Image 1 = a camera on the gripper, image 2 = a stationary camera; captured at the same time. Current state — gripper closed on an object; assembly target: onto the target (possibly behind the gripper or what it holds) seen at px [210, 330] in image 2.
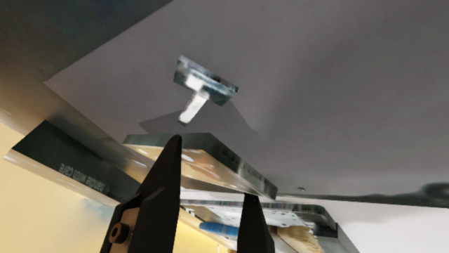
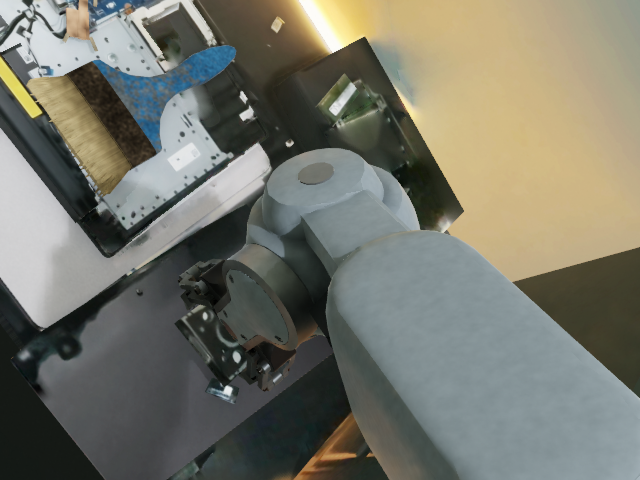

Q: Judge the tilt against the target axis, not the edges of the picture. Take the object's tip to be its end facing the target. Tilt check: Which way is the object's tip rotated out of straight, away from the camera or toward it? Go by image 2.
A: The tip is rotated 7° toward the camera.
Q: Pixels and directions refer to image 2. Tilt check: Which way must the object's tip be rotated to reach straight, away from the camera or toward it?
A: The tip must be rotated 7° away from the camera.
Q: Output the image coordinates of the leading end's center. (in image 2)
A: (231,329)
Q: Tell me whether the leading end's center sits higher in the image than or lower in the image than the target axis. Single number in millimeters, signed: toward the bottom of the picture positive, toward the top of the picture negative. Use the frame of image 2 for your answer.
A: +6.1
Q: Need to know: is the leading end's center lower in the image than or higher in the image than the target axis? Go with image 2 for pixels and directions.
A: Lower
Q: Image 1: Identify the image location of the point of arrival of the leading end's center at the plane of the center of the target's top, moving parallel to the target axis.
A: (203,138)
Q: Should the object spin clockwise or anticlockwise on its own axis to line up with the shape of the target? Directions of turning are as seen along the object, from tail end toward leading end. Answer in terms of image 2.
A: Clockwise
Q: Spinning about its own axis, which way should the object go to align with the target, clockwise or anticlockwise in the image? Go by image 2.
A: It should go clockwise.
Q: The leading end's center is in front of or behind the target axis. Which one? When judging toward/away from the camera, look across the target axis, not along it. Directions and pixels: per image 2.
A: Behind
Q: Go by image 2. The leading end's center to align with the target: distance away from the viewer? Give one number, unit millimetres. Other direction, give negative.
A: -12.4
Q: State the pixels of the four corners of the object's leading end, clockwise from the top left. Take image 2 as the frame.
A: (174,323), (238,277), (283,334), (223,386)
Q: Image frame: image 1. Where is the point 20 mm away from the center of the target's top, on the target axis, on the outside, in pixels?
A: (212,169)
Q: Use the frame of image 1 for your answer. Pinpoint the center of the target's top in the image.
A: (221,144)
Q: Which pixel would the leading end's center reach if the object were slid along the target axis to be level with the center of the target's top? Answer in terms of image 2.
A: (223,332)
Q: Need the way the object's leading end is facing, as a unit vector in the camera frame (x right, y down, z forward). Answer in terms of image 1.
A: [0.34, -0.85, 0.40]
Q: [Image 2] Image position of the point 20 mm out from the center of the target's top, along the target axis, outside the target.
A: (219,326)
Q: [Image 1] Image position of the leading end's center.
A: (195,158)
